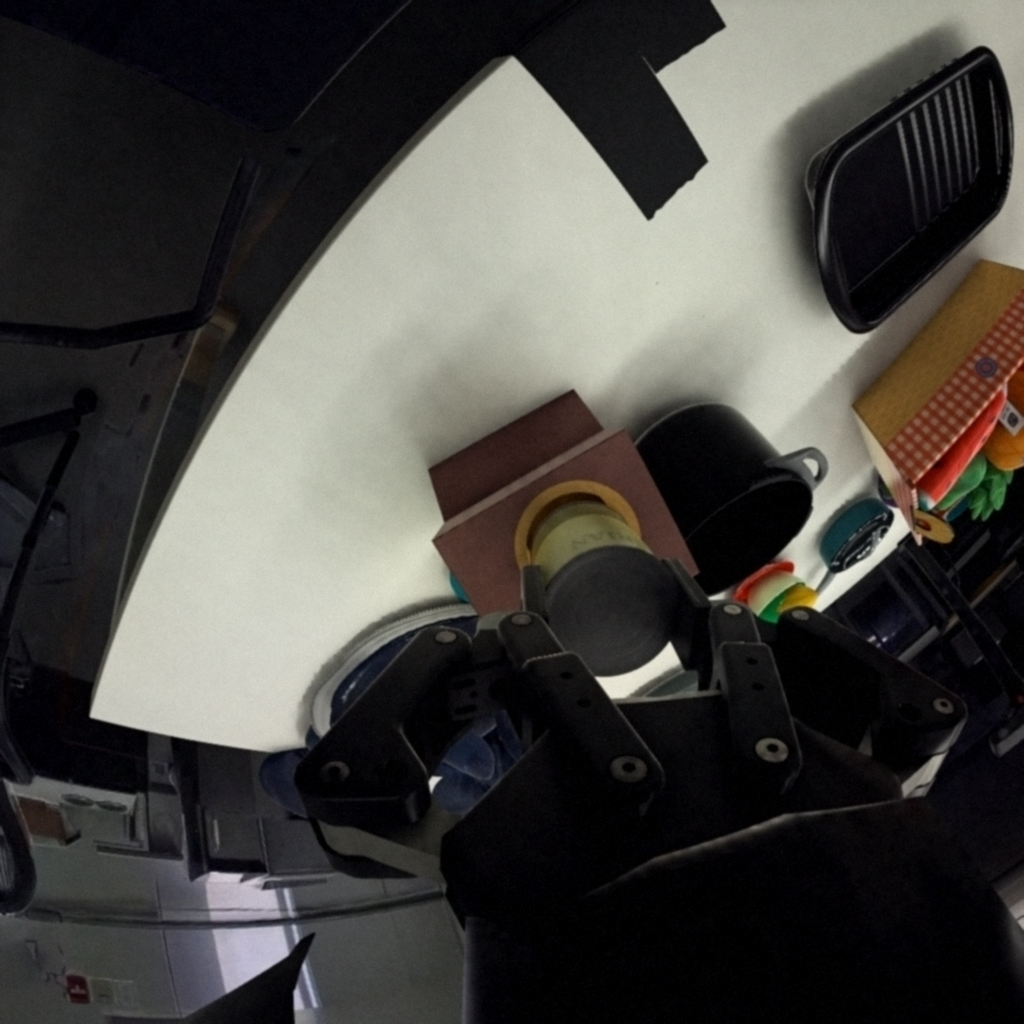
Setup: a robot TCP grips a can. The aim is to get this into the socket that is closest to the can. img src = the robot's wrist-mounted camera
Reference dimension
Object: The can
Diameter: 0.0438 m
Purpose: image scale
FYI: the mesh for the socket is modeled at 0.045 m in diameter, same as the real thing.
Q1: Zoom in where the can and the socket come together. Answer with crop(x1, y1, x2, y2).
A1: crop(520, 420, 700, 600)
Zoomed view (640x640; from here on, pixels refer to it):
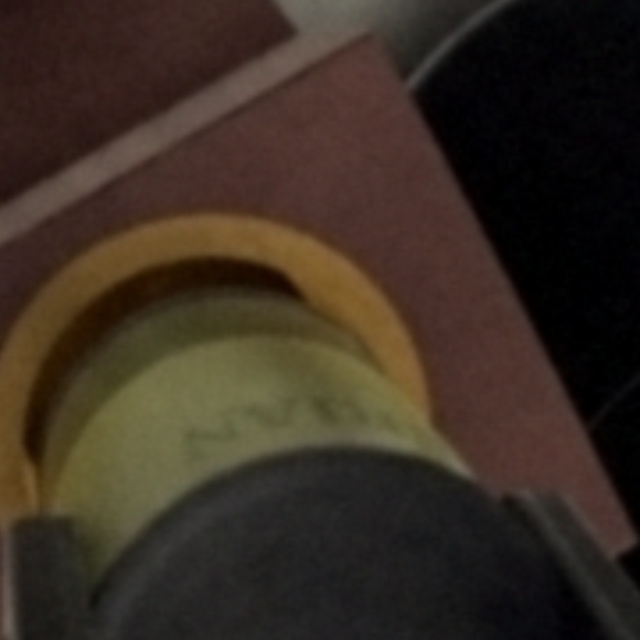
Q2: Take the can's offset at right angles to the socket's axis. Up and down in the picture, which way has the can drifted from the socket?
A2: Down
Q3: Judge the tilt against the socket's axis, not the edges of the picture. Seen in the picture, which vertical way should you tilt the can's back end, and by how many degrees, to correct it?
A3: Up, 5°
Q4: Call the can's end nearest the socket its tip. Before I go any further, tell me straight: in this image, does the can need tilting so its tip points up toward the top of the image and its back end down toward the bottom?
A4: No
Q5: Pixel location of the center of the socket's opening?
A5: (209, 442)
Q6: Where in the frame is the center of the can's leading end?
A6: (225, 473)
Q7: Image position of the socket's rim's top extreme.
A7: (213, 256)
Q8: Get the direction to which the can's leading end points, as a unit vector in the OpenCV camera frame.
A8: [-0.01, -0.23, 0.97]
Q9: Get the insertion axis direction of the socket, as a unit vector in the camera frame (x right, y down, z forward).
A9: [-0.01, -0.14, 0.99]
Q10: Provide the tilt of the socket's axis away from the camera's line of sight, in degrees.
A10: 14
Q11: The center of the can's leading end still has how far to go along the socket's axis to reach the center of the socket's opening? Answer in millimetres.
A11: Hard to tell from nearly end-on: probably 6 to 30 mm. A look from the side would settle it.
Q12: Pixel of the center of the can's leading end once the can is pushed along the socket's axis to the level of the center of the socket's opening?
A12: (214, 456)
